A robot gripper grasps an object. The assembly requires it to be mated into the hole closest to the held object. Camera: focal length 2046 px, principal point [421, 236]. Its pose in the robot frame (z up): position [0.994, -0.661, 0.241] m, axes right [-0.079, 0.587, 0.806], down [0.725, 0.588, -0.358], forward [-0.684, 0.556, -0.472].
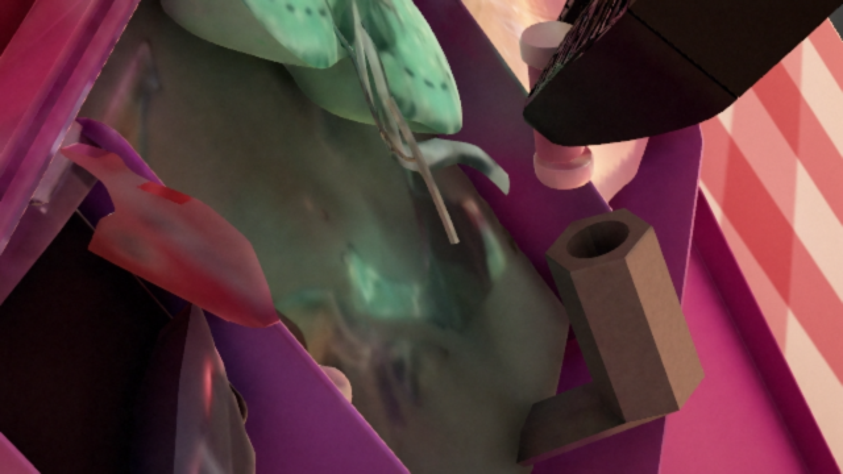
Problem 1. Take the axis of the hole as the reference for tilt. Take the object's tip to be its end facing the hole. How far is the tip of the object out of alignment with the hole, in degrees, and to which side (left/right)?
15 degrees, left
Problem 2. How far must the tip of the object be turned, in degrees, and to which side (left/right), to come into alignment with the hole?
15 degrees, right
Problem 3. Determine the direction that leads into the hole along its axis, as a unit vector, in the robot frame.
[0.25, 0.94, -0.24]
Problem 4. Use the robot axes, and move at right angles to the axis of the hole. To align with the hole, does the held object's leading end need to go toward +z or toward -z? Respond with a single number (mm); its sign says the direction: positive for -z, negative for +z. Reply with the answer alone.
-2
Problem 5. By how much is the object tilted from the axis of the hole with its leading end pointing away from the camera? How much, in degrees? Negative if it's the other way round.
6
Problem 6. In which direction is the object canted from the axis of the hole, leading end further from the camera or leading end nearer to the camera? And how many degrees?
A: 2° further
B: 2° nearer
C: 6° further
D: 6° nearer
C
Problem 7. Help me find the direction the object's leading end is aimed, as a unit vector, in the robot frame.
[0.22, 0.84, -0.49]
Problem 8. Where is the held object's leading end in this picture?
[565, 175]
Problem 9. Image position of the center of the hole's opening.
[597, 239]
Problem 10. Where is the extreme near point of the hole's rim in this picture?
[603, 254]
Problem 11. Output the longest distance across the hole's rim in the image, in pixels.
66 px
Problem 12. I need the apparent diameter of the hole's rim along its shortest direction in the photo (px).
32 px
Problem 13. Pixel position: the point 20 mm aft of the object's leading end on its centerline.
[561, 92]
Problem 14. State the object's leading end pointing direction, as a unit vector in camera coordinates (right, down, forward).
[0.08, 0.83, 0.55]
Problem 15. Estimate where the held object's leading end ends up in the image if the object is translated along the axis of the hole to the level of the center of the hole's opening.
[589, 241]
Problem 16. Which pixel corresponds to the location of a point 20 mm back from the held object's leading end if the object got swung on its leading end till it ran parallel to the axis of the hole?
[535, 94]
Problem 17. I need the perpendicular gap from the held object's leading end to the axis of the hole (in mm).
2 mm
